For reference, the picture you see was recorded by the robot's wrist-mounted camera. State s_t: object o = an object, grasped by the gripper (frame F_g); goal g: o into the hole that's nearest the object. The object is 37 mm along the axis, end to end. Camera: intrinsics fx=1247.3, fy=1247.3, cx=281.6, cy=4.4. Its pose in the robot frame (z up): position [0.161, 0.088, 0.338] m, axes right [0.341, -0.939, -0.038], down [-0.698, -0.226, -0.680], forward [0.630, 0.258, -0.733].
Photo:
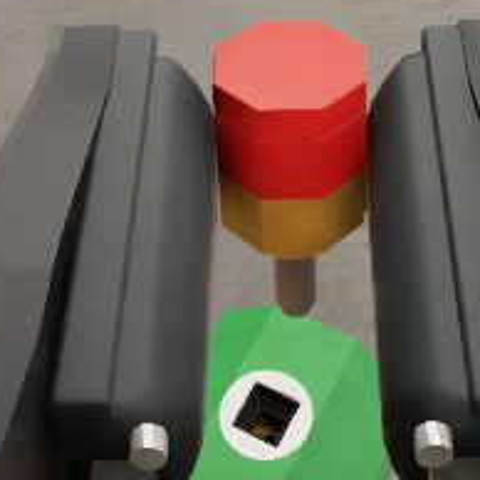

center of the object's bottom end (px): (295, 308)
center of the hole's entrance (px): (266, 413)
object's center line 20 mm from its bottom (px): (292, 184)
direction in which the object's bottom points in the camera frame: [0.03, 0.83, 0.55]
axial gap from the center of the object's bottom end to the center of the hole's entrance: 0.030 m
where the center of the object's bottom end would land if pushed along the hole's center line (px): (302, 416)
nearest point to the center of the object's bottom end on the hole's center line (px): (254, 305)
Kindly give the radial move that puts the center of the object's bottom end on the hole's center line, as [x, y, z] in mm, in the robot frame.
[-1.2, 4.9, 0.0]
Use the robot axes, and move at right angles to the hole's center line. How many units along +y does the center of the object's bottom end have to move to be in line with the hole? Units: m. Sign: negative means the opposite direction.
0.005
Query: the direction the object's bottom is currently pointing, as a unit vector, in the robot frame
[-0.22, -0.07, -0.97]
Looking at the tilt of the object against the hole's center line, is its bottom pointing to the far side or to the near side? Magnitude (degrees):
13° to the near side
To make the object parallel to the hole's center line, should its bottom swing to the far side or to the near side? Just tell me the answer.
far side
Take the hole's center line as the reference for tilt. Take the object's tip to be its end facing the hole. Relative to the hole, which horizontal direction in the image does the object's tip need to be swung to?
Right
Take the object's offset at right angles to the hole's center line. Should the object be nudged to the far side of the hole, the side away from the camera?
Yes
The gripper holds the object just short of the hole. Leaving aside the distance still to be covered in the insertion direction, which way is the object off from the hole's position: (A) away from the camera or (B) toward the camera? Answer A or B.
B
